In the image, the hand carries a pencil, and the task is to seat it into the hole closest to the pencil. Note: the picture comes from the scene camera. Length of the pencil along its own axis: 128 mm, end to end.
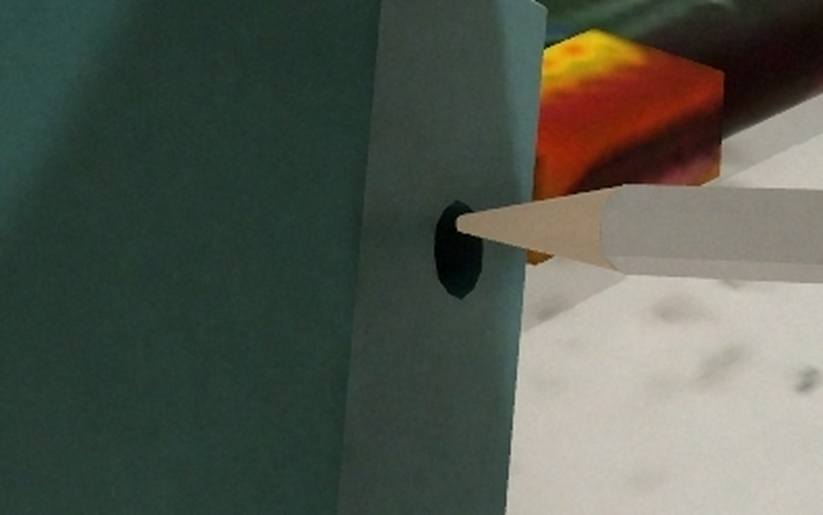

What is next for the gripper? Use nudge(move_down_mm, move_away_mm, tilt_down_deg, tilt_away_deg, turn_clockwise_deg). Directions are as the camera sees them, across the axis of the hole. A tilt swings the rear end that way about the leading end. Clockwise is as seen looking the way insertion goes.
nudge(1.8, -0.1, -2, 7, 0)
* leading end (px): (461, 223)
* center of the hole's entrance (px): (459, 249)
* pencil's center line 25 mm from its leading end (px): (761, 234)
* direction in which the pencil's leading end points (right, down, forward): [-0.83, -0.08, 0.55]
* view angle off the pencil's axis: 53°
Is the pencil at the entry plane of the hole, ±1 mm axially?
yes
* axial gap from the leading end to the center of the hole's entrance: 0.2 mm
